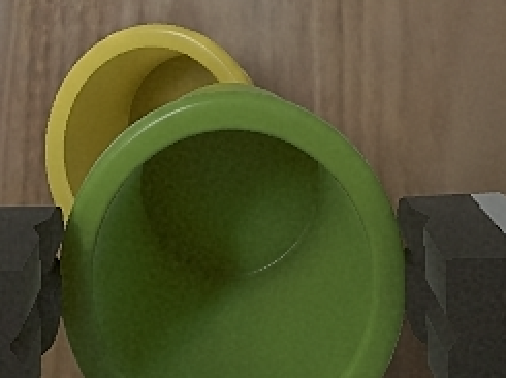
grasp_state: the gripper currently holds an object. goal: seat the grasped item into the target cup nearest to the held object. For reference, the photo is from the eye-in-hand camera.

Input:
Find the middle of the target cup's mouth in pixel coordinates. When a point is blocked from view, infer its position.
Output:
(148,145)
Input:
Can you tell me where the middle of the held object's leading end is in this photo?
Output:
(230,177)
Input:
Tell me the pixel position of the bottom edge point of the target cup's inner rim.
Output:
(144,255)
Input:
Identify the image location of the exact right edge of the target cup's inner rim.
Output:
(242,150)
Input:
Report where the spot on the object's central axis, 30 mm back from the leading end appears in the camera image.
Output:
(231,254)
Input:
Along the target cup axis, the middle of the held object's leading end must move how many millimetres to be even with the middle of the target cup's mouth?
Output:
6 mm
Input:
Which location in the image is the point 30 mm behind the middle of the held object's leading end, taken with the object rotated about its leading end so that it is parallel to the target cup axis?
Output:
(184,221)
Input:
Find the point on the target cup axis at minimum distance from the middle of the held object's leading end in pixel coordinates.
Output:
(138,150)
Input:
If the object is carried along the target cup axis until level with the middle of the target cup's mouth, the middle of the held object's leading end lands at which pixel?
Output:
(237,171)
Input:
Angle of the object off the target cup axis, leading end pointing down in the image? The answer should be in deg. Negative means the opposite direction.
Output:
-9
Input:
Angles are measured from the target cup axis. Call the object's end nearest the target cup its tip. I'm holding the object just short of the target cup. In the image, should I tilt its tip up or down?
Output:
Down
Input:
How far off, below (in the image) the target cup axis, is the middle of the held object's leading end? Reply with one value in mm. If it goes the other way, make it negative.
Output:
+4
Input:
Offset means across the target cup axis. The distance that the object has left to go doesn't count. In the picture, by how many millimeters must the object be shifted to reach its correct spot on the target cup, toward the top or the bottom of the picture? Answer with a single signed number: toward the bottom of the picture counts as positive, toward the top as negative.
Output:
-4 mm
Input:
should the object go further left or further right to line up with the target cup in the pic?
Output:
further left
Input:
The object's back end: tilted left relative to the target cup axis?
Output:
No
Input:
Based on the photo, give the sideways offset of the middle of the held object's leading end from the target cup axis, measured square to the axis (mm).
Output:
22 mm
